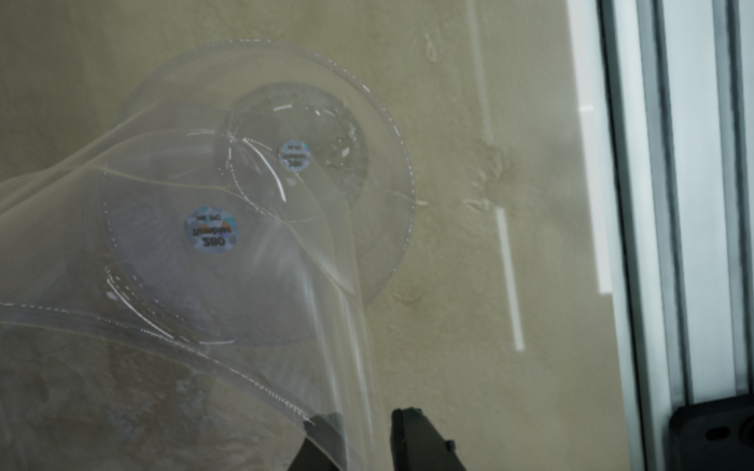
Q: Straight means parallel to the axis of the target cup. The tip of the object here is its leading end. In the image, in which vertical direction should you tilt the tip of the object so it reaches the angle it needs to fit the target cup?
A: Down
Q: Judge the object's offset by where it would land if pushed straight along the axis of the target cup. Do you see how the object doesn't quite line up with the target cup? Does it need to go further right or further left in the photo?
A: It needs to go further right.
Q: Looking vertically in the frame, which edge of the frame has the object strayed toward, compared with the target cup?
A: The bottom edge
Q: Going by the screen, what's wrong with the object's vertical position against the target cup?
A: It's low
